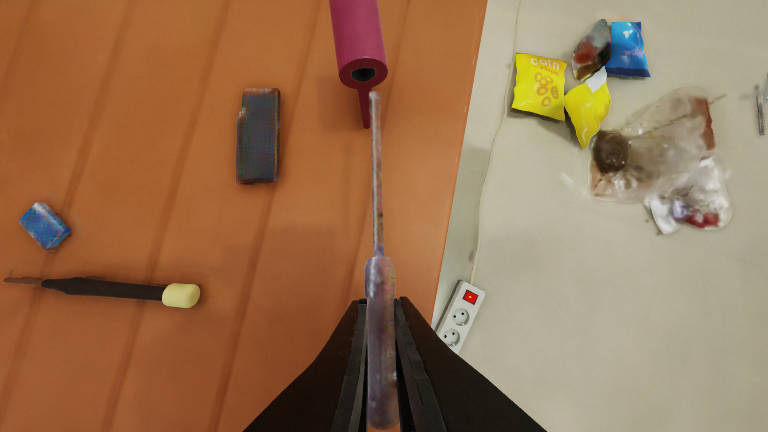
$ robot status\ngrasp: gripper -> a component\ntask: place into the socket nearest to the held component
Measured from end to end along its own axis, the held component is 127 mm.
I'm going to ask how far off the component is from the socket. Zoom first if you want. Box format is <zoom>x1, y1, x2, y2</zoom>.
<zoom>330, 30, 440, 140</zoom>
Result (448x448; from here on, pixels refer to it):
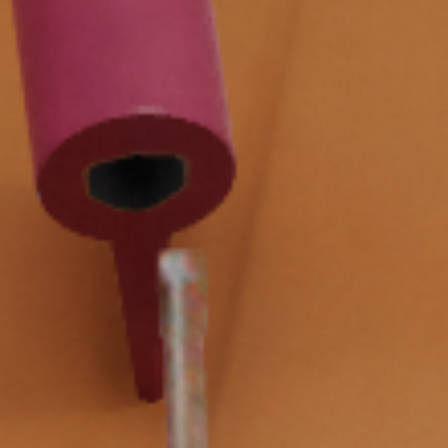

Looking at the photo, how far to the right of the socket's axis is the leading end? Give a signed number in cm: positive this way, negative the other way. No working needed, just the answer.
0.4

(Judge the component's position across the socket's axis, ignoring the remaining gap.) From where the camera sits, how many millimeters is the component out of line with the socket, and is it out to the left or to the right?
4 mm, to the right

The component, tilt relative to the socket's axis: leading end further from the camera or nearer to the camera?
further

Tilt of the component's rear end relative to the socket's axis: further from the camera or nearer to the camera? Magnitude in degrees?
9° nearer
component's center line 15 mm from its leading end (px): [184, 375]

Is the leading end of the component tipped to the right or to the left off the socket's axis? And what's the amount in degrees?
6° right

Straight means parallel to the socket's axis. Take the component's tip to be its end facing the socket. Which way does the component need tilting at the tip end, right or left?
Left
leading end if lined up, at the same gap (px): [145, 243]
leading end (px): [181, 254]
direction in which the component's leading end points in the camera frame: [-0.03, -0.97, 0.24]
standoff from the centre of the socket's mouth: 0.7 cm

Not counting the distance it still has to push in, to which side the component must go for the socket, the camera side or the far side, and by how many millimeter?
To the camera side, 3 mm.

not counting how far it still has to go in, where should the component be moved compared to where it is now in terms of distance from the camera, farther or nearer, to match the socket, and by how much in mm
nearer, 3 mm
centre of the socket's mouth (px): [137, 183]
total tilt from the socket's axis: 11°
